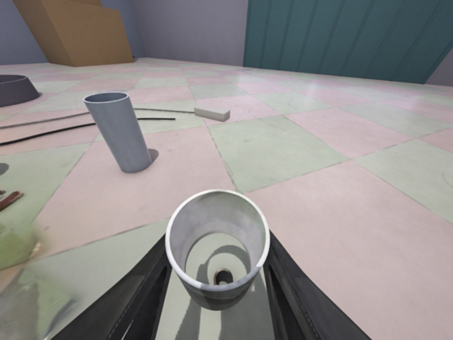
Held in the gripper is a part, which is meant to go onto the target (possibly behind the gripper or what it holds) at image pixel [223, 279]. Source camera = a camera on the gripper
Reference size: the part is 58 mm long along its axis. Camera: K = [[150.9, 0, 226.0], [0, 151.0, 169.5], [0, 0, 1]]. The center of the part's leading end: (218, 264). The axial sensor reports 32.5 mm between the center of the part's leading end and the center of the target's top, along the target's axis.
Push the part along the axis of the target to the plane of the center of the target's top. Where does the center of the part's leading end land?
(218, 277)
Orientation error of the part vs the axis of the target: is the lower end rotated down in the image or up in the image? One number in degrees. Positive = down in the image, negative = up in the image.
-1
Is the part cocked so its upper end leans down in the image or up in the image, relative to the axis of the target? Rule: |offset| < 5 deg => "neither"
neither
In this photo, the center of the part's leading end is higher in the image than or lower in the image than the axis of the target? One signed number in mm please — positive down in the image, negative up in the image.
-1
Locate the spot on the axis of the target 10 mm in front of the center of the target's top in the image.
(223, 275)
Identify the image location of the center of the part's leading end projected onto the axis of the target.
(224, 266)
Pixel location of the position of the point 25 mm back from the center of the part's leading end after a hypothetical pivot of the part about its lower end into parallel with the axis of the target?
(218, 250)
